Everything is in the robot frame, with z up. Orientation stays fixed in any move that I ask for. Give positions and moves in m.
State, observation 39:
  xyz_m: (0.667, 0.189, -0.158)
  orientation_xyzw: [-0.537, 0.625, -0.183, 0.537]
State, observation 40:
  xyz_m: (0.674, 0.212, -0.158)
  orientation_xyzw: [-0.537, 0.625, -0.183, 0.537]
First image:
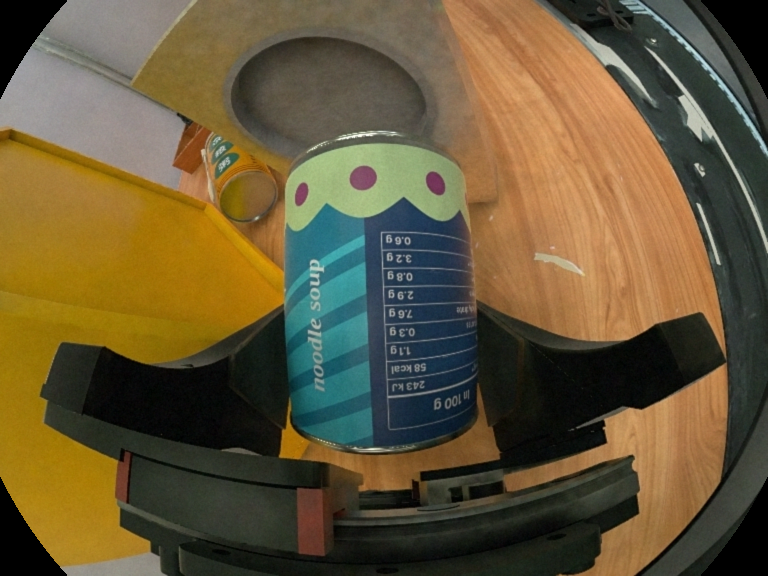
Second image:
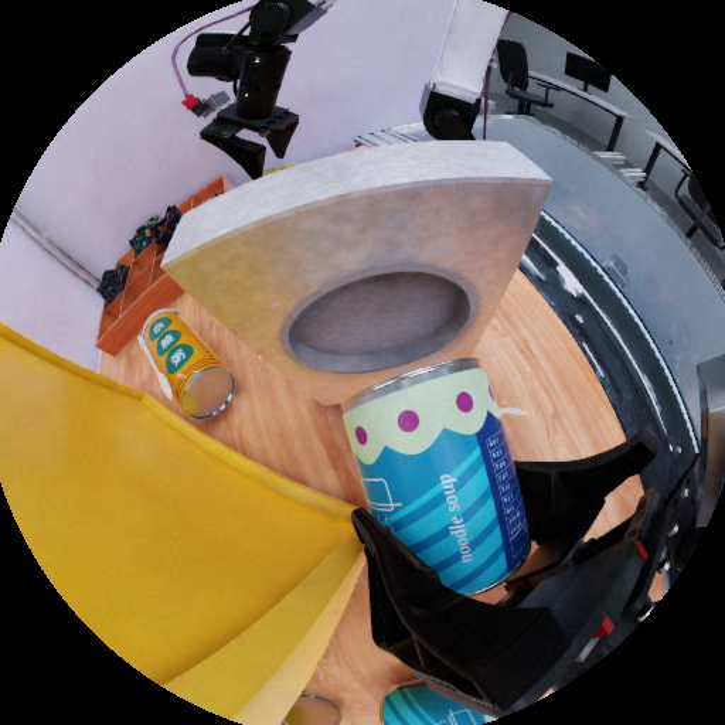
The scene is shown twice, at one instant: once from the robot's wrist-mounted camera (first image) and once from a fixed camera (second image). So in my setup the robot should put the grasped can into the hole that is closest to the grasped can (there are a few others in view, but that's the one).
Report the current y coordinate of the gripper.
0.212 m
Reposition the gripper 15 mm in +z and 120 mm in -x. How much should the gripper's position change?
(-0.120, 0.000, 0.015)
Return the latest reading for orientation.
[-0.537, 0.625, -0.183, 0.537]
